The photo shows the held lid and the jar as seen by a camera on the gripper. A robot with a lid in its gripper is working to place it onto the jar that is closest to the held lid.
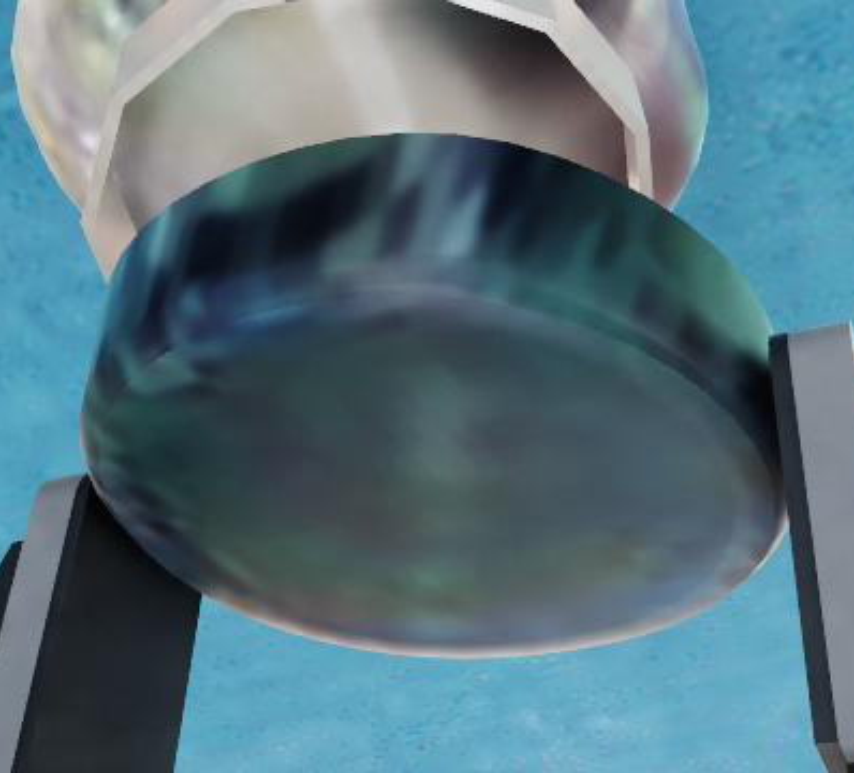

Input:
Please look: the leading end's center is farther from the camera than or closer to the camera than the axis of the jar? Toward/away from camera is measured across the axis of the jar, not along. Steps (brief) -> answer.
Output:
Leading end at (444, 383), jar at (374, 238)
Gap along the axis ≈ 19.6 mm
Pushed straight on, it lands at (436, 259)
Its miss has a component of 23.0 px farther from the camera
Scale that way ≈ 7.34 px/mm
Offset = 23.0 / 7.34 = 3.1 mm
So: farther
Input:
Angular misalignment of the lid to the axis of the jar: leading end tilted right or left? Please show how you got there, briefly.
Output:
Leading end at (444, 383)
10 mm back along its center line: (440, 470)
If it were straight, that would be at (449, 457)
The difference has a component of 9.5 px left
At about 10.67 px/mm, that's 9.5 / 10.67 = 0.9 mm
Its tail end leans asin(0.9 / 10) = 5° that way, so its leading end points right
So: right
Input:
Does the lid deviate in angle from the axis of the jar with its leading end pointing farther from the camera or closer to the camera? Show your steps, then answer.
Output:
If it were straight, the lid would be seen about 44° from end-on
It's seen about 54° from end-on
Its tail end leans 54 - 44 = 10° farther from the camera, so its leading end points closer to the camera
So: closer
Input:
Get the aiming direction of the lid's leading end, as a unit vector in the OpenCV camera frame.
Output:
[0.04, -0.81, 0.58]
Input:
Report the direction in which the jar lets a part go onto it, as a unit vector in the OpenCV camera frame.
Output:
[-0.04, -0.69, 0.72]
